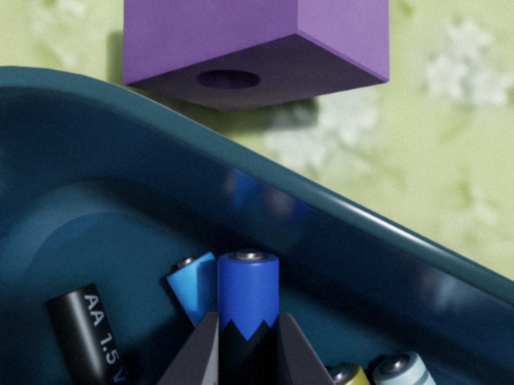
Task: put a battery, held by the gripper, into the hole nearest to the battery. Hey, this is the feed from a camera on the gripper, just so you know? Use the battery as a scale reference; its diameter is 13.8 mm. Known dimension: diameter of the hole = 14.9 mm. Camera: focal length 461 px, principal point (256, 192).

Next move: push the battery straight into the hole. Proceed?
Not yet. Swing the battery's back end 6° to the near side, pivoting on its leading end. Move the battery 4.8 mm left and 2.6 mm to the near side. Then push it straight in.

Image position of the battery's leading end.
(248, 250)

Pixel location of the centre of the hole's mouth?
(228, 80)

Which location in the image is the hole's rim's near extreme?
(227, 69)

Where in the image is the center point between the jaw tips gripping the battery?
(247, 332)

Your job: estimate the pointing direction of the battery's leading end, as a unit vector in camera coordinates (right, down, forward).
[0.01, -1.00, -0.05]

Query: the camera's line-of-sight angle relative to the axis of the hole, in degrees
73°

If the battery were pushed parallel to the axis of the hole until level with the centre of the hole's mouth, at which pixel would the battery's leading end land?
(248, 83)

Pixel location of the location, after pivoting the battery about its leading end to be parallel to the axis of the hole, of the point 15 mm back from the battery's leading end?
(248, 317)

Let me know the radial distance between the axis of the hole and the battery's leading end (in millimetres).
5.4 mm
